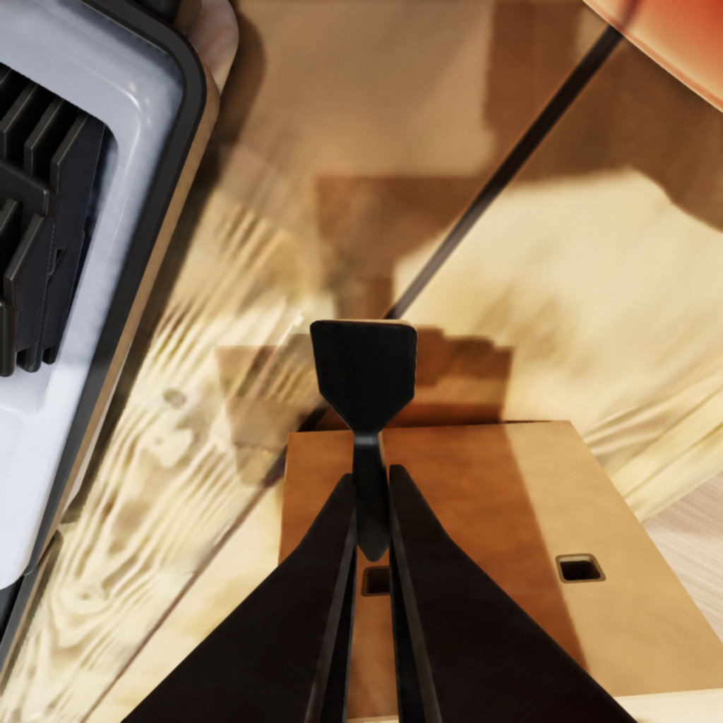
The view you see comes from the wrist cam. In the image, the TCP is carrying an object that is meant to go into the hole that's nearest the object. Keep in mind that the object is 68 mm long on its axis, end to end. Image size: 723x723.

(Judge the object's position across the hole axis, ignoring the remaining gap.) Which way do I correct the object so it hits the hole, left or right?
right
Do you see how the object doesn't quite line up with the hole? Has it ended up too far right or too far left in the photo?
It's ended up too far left.
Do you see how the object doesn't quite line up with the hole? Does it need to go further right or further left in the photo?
It needs to go further right.
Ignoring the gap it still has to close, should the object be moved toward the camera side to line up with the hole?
No
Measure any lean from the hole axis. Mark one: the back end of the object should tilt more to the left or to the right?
right
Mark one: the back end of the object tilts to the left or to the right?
left
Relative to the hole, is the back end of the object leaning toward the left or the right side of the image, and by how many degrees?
Toward the left side, 3 degrees
